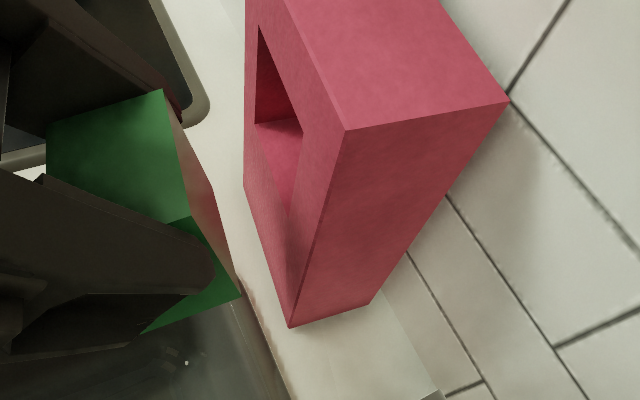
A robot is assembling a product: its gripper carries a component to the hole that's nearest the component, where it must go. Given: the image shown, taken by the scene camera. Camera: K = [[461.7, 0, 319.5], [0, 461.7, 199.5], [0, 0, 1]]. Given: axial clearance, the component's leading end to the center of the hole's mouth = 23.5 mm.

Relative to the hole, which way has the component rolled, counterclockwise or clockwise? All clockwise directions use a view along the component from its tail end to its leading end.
Counterclockwise

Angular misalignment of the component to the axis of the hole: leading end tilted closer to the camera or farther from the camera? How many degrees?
10 degrees closer

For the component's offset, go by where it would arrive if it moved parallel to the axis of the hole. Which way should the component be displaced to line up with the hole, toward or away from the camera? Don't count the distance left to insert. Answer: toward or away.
away

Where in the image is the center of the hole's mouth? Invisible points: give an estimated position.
x=274, y=127

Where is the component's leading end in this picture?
x=204, y=197

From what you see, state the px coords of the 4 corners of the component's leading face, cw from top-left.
x=162, y=88, x=212, y=187, x=242, y=296, x=191, y=215

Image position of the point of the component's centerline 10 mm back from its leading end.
x=163, y=212

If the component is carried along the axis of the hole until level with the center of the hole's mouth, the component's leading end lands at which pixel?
x=298, y=178

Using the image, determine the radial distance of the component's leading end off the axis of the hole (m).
0.0210
